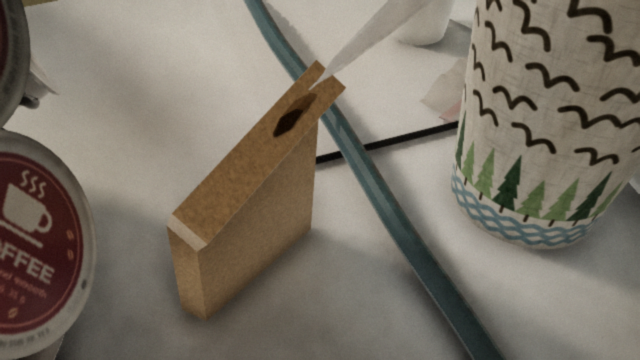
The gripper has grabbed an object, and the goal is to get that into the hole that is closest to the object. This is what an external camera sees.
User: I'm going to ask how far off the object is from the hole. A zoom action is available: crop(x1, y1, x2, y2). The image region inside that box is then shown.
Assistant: crop(240, 0, 460, 220)
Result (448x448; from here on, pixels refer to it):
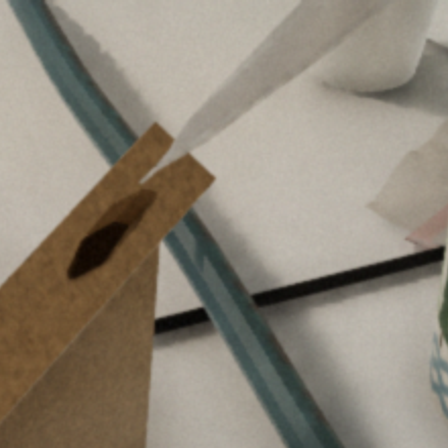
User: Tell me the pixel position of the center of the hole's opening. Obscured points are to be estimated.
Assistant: [110, 231]
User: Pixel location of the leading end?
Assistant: [184, 136]
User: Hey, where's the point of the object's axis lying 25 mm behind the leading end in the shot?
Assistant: [287, 46]
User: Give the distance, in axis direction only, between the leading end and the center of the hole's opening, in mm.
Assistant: 24.6 mm
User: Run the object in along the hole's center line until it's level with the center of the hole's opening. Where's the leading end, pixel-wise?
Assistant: [122, 207]
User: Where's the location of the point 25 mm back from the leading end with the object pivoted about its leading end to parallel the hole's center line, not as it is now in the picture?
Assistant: [274, 32]
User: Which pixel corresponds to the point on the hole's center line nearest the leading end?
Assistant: [170, 163]
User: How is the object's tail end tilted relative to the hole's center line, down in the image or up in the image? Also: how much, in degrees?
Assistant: down, 3°
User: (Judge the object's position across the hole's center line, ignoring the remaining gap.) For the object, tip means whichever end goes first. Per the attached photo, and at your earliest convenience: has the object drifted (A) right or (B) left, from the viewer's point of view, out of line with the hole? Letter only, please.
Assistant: A
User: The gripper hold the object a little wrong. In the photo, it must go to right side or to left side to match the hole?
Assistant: Left side
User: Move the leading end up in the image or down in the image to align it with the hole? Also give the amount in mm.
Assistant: down, 3.4 mm
